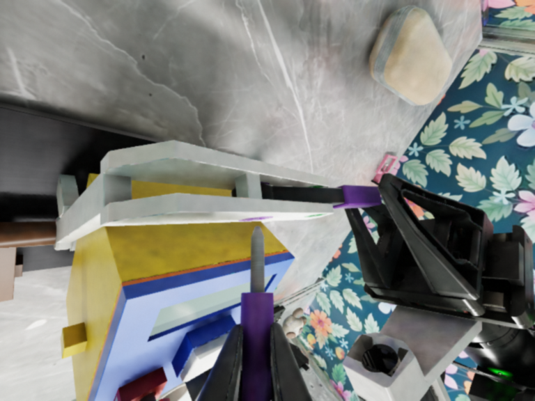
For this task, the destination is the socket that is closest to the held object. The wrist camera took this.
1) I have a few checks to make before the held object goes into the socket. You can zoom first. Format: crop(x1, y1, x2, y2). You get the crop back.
crop(200, 200, 310, 310)
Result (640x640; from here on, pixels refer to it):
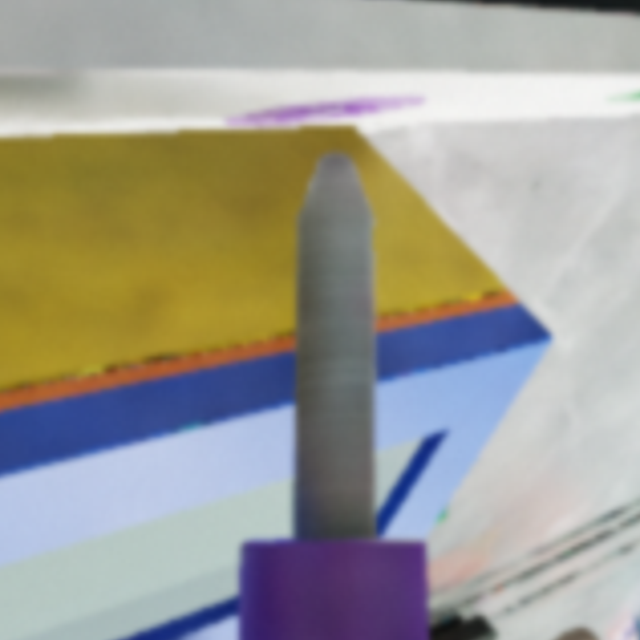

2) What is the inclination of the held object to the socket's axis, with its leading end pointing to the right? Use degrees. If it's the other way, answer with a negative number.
7

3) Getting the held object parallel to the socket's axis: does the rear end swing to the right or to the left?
Right

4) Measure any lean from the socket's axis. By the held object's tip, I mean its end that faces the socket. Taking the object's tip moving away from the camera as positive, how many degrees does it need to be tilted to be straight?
-11°

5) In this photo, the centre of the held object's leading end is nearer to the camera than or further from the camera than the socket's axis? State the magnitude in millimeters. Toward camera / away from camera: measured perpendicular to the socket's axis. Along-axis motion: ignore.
Can't tell exactly from this view: somewhere between 13.0 mm nearer and 2.0 mm further. A closer look or another angle would help.
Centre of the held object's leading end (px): x=335, y=155
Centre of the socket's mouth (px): x=326, y=111
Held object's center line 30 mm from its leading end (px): x=334, y=566
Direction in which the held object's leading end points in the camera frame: [-0.01, -0.93, 0.36]
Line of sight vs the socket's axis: 84°
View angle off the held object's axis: 76°
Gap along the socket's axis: 4.1 mm
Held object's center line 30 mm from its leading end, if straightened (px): x=381, y=552
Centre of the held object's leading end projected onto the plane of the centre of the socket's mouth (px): x=329, y=104
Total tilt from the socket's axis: 13°
